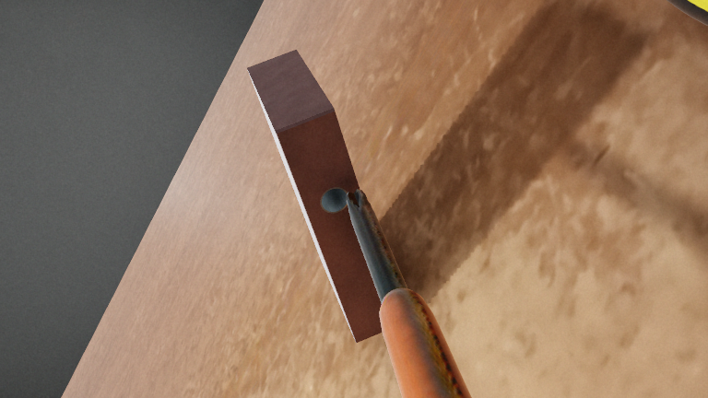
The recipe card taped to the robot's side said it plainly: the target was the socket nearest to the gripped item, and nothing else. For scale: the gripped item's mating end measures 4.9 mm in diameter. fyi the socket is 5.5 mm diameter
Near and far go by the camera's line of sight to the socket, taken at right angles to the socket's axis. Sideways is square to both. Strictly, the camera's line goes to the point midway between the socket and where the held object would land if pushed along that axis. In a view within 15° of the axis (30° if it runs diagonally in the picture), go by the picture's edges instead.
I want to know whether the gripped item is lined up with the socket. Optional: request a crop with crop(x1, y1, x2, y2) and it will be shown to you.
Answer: crop(270, 150, 420, 300)
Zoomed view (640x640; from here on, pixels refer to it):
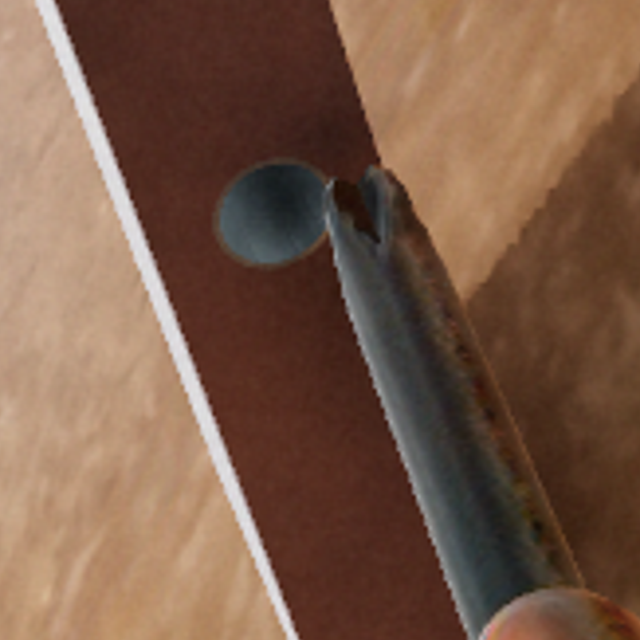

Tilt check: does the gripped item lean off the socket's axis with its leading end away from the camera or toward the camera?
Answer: away

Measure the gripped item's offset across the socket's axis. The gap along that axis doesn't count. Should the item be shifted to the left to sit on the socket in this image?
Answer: Yes

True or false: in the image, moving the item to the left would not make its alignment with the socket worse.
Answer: True

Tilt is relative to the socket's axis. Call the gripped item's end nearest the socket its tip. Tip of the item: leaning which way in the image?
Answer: Right

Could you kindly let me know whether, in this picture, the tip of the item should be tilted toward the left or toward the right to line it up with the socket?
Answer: The tip should be tilted toward the left.

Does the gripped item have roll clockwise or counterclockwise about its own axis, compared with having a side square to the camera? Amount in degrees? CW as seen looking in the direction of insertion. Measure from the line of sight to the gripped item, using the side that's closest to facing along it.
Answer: 3° clockwise

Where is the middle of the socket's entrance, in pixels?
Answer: (275, 213)

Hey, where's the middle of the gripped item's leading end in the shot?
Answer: (359, 191)

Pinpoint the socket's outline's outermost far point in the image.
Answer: (298, 255)

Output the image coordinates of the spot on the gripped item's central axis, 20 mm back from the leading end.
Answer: (448, 415)

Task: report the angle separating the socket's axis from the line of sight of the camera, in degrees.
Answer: 35

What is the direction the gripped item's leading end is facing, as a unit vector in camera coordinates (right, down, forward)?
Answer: [-0.19, -0.47, 0.86]

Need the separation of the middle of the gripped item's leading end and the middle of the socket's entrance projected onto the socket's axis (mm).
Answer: 2

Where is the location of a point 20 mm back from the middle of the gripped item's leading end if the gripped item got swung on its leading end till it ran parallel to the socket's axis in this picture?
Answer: (493, 430)

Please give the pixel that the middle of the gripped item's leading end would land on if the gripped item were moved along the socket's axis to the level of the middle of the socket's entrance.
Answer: (347, 170)
